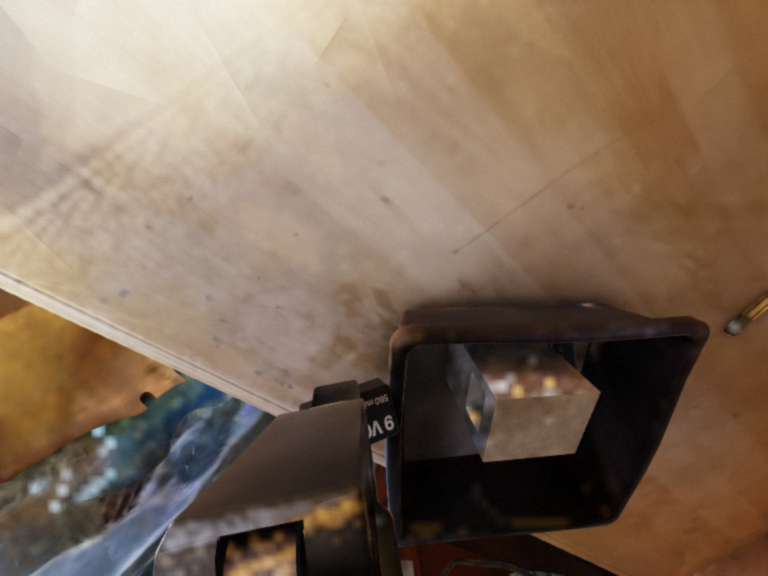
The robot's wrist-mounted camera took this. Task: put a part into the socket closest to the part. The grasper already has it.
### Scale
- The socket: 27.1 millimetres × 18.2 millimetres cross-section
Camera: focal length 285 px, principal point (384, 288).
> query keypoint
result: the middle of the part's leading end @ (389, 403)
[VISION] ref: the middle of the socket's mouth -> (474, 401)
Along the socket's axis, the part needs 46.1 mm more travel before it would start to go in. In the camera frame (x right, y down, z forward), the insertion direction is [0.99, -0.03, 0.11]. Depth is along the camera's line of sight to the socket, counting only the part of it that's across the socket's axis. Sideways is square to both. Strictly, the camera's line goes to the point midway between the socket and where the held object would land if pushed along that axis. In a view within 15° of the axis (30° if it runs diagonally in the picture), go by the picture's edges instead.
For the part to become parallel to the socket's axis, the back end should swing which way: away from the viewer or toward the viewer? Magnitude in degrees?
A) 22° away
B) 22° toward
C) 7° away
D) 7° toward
C
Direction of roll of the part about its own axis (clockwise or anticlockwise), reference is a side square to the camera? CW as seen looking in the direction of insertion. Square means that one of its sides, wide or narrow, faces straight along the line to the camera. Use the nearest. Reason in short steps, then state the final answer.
Across its leading end, its midline runs from (384, 380) to (395, 426)
Square to the camera, that would run from (381, 379) to (398, 428)
So it's rolled about 24° clockwise
Answer: clockwise
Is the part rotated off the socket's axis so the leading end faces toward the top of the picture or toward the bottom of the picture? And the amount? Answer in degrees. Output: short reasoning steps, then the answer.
Leading end at (389, 403)
10 mm back along its center line: (372, 410)
If it were straight, that would be at (371, 404)
The difference has a component of 5.4 px toward the bottom of the picture
At about 2.06 px/mm, that's 5.4 / 2.06 = 2.6 mm
Its back end leans asin(2.6 / 10) = 15° that way, so its leading end points toward the top of the picture
Answer: 15° up
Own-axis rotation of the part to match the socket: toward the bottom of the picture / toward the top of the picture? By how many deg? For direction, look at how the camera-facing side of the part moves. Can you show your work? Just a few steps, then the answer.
Across its leading end, its midline runs from (384, 380) to (395, 426)
Matched to the socket, that would run from (388, 385) to (391, 420)
So it's rolled about 24° toward the top of the picture
Answer: 24° down
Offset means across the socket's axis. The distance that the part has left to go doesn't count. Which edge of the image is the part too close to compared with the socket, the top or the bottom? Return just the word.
top
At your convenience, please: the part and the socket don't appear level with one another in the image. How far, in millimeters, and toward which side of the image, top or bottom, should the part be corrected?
Toward the bottom, 2.1 mm
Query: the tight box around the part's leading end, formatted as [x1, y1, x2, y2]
[379, 376, 400, 433]
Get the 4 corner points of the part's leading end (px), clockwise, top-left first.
(379, 376), (389, 384), (400, 433), (389, 420)
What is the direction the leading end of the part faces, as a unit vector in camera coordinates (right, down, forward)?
[0.93, -0.22, 0.31]
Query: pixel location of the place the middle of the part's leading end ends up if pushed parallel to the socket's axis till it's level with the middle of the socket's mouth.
(472, 397)
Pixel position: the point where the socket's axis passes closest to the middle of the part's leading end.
(390, 407)
